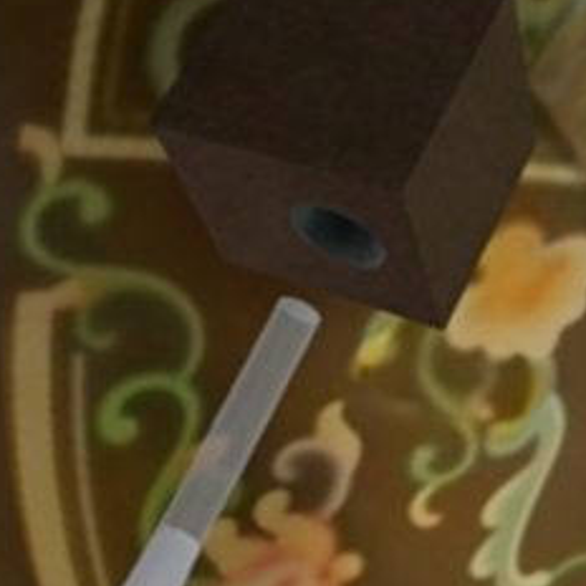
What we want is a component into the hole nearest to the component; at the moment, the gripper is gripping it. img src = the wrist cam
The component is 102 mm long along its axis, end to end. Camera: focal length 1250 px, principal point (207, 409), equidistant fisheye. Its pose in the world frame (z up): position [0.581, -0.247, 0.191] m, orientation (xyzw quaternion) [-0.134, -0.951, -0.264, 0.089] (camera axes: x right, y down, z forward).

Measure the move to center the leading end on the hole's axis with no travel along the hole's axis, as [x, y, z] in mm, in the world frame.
[1.1, 6.1, -6.9]
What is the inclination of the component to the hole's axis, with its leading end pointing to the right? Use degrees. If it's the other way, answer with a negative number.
-1.3
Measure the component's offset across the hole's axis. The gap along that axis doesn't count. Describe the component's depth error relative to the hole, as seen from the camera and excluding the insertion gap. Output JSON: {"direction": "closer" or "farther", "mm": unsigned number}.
{"direction": "closer", "mm": 9.2}
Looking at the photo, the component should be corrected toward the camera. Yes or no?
No
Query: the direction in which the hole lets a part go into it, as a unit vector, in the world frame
[-0.73, -0.45, -0.51]
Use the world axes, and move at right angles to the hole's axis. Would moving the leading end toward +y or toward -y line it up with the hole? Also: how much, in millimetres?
+y, 6.1 mm
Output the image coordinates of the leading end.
(299, 310)
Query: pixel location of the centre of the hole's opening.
(336, 235)
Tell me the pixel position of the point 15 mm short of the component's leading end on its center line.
(235, 431)
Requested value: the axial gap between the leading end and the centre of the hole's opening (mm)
14.1 mm
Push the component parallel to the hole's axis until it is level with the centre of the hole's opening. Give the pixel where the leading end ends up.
(357, 205)
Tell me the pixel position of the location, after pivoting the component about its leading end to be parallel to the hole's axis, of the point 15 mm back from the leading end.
(231, 431)
